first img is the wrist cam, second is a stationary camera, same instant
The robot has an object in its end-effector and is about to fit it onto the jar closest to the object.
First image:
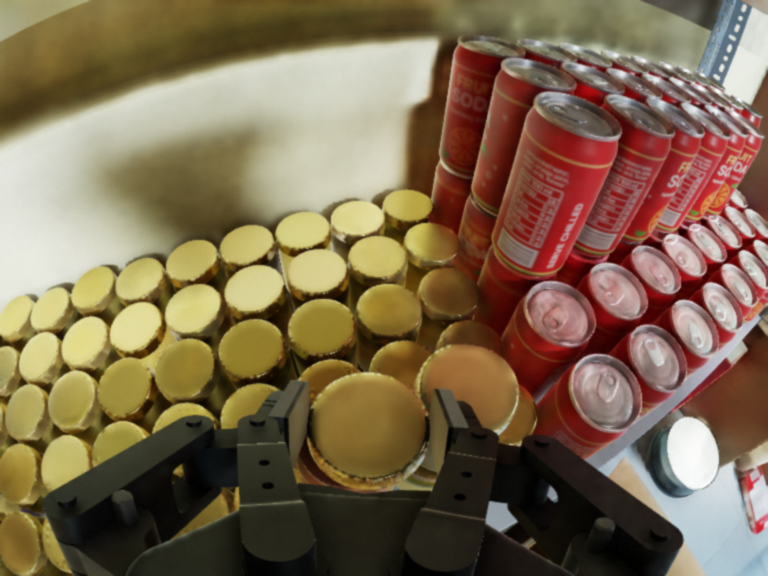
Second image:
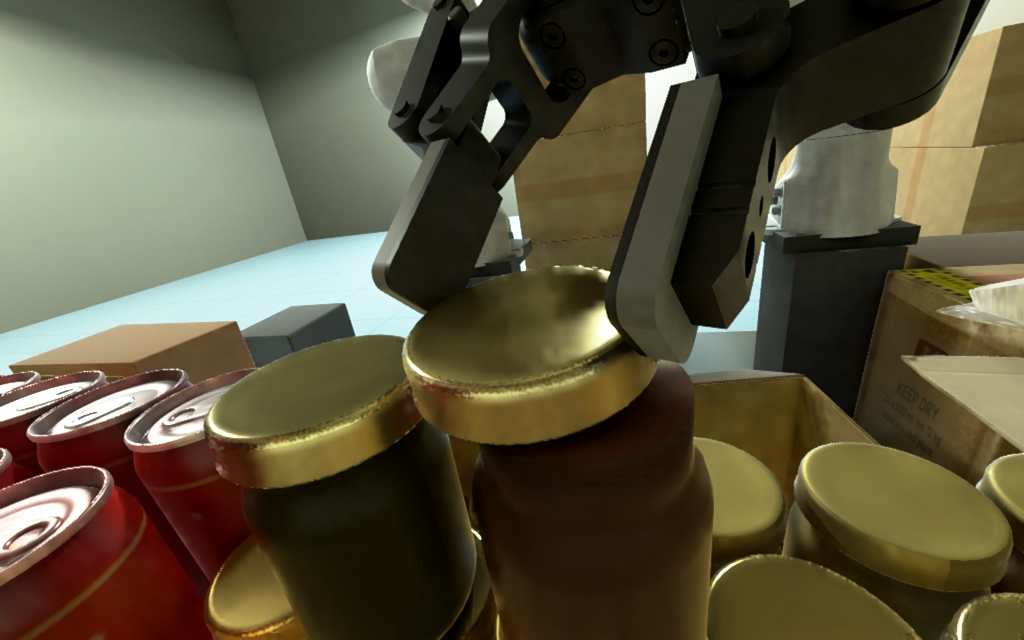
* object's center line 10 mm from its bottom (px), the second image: (522, 314)
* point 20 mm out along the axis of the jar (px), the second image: (567, 289)
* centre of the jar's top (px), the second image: (576, 384)
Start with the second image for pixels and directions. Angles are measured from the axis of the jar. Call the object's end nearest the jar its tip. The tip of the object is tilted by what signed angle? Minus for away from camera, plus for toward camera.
-5°
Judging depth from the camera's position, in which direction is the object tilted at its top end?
Toward the camera's position
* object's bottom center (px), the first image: (368, 433)
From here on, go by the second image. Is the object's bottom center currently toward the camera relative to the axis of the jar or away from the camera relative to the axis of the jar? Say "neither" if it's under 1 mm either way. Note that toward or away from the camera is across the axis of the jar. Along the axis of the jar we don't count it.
away
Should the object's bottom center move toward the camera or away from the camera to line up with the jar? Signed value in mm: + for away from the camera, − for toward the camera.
-6
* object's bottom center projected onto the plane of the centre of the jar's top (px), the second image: (534, 374)
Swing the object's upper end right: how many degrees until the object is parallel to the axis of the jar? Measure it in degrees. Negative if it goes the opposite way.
4
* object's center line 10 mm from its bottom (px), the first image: (368, 423)
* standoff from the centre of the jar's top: 5 mm
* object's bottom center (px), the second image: (532, 355)
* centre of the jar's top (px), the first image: (344, 436)
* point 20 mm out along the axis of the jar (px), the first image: (342, 421)
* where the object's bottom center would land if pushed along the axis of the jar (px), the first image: (368, 436)
